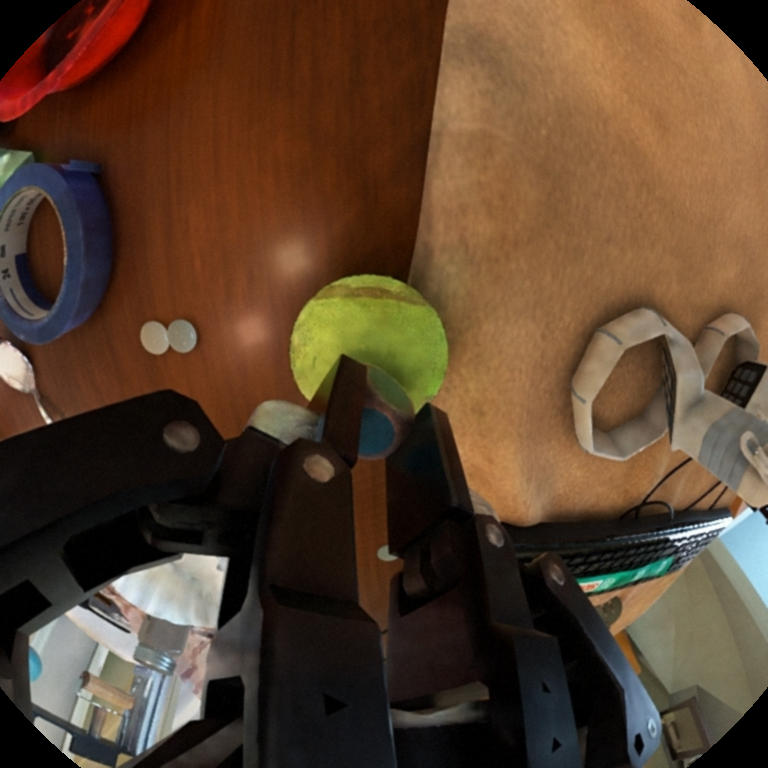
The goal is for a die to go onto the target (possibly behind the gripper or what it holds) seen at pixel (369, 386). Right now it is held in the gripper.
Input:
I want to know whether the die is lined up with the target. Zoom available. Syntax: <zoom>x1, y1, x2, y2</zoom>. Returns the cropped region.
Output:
<zoom>320, 340, 430, 450</zoom>
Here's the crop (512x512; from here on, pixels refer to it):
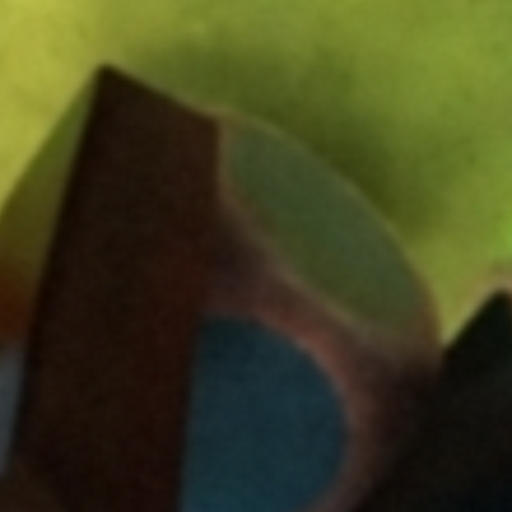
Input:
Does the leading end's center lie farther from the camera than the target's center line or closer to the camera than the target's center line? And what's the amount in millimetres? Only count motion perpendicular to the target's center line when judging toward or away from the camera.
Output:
0 mm
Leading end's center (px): [237, 253]
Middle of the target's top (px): [230, 215]
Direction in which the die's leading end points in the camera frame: [-0.04, -0.45, 0.89]
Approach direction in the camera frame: [-0.03, -0.44, 0.90]
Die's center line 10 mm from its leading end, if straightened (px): [237, 329]
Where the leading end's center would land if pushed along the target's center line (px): [237, 218]
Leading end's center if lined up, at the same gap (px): [230, 250]
